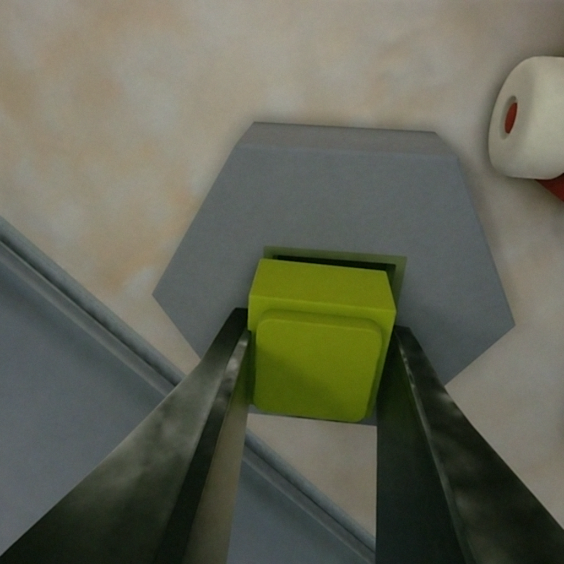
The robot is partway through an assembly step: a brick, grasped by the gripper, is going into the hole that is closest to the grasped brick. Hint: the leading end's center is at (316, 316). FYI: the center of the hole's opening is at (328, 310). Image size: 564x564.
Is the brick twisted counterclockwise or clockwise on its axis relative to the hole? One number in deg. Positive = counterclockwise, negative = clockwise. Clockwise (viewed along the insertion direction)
-2
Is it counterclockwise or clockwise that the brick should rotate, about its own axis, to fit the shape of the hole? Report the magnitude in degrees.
counterclockwise, 2°
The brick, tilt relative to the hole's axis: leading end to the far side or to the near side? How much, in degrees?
far side, 2°
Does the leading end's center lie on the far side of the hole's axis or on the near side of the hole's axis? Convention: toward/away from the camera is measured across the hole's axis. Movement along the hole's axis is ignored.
near side
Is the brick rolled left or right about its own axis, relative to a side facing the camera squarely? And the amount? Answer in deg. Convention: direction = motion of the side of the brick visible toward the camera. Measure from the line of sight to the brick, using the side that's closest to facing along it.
right, 4°
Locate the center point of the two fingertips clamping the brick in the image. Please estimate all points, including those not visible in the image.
(311, 360)
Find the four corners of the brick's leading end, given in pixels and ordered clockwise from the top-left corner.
(260, 257), (386, 270), (365, 369), (255, 357)
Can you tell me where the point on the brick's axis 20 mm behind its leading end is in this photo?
(314, 364)
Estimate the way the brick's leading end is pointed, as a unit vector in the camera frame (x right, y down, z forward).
[0.09, -0.47, 0.88]
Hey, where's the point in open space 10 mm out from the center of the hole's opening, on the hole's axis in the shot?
(328, 331)
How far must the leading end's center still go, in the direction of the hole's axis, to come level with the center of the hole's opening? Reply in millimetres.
5.7 mm
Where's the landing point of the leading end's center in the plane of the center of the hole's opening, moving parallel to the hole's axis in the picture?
(316, 305)
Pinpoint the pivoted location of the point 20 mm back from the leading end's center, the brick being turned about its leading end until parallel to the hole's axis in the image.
(313, 366)
